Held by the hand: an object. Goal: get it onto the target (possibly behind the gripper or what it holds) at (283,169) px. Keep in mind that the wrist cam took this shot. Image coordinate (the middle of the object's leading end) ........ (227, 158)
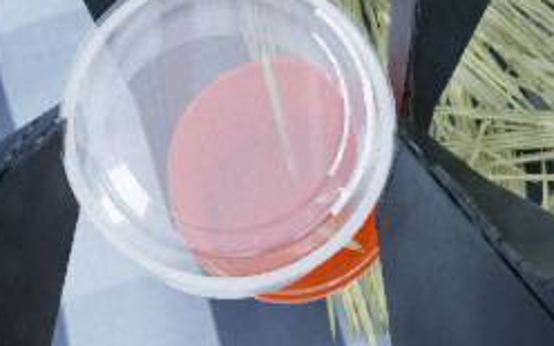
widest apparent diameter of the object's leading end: 273 px
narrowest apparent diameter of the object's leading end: 267 px
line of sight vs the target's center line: 11.2°
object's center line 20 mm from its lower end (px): (227, 132)
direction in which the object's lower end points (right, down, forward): [0.01, 0.30, 0.95]
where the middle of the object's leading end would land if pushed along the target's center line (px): (233, 171)
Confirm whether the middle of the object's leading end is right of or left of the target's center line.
left
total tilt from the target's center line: 4.9°
